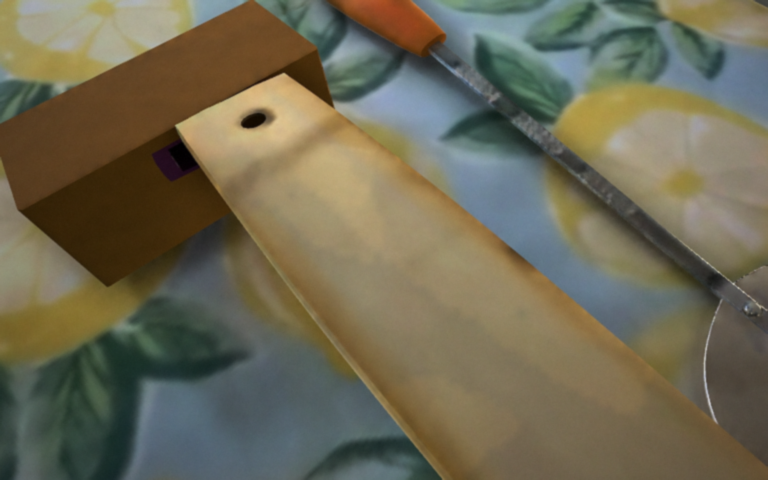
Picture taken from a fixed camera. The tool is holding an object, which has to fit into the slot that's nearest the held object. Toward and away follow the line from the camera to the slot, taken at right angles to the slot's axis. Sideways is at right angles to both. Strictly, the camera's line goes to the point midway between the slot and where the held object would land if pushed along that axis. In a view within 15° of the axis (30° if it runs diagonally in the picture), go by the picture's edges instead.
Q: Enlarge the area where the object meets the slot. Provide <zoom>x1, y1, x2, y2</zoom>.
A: <zoom>70, 0, 520, 450</zoom>
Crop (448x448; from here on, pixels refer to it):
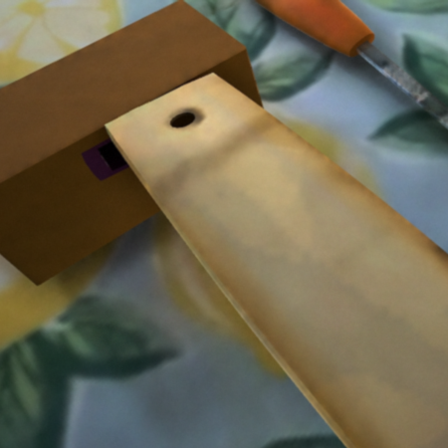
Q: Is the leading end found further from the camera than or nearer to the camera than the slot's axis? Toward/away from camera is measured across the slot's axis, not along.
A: nearer
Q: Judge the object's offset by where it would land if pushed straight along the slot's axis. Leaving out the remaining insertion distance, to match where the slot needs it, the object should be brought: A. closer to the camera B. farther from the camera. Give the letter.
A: B
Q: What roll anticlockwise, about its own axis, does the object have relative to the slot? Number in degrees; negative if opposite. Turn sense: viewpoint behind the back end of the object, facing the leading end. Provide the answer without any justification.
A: -3
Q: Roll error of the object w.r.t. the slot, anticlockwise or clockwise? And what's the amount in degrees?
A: clockwise, 3°
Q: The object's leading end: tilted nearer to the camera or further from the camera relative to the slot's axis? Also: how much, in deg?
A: further, 4°
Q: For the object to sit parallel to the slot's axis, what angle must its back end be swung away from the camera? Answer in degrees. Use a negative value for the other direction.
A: 4
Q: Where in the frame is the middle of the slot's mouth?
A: (159, 131)
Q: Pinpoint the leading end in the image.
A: (161, 108)
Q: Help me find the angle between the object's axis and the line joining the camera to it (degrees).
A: 30°
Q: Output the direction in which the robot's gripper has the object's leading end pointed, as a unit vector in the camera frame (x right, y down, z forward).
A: [-0.58, -0.54, 0.61]
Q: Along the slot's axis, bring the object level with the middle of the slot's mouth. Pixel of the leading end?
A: (158, 106)
